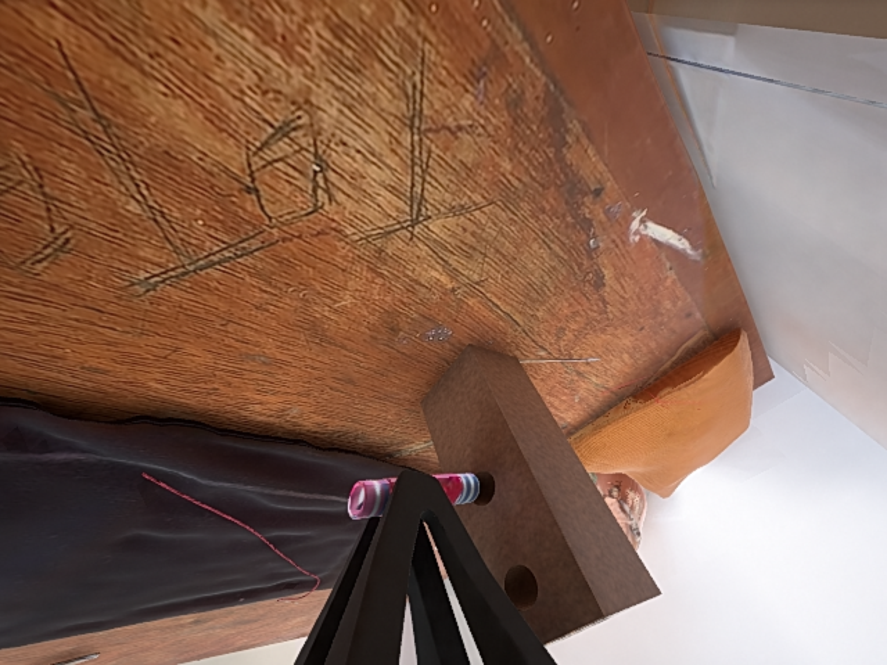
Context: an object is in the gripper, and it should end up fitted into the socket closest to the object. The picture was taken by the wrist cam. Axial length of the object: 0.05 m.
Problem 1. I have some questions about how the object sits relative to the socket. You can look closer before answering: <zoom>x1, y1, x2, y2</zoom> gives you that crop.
<zoom>350, 410, 550, 610</zoom>
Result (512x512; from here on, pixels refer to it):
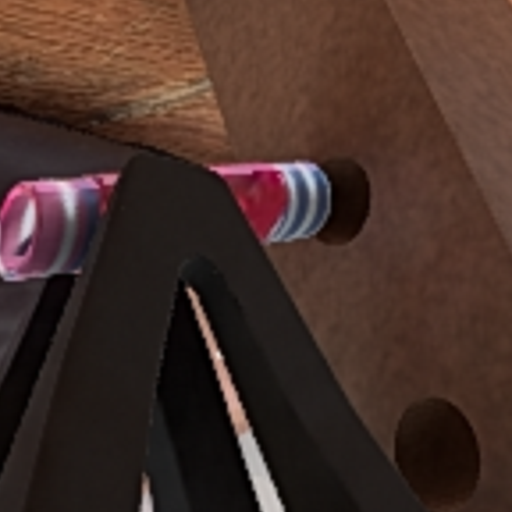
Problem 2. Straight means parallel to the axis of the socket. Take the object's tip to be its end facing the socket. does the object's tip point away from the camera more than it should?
yes
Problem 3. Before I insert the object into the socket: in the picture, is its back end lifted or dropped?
Dropped
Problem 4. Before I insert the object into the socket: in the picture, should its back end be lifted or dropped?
Lifted
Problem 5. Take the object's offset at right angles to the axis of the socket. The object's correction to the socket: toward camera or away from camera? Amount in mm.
Toward camera, 3.8 mm.
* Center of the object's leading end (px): [305, 198]
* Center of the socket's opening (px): [337, 200]
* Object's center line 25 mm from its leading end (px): [176, 212]
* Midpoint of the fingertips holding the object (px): [145, 191]
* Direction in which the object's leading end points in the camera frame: [0.77, 0.18, 0.62]
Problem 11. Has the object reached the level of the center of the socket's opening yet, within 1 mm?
No
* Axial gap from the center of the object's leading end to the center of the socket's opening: 3.3 mm
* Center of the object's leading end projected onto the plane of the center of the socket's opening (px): [320, 198]
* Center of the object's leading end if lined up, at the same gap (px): [321, 200]
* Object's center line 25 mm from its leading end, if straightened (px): [173, 200]
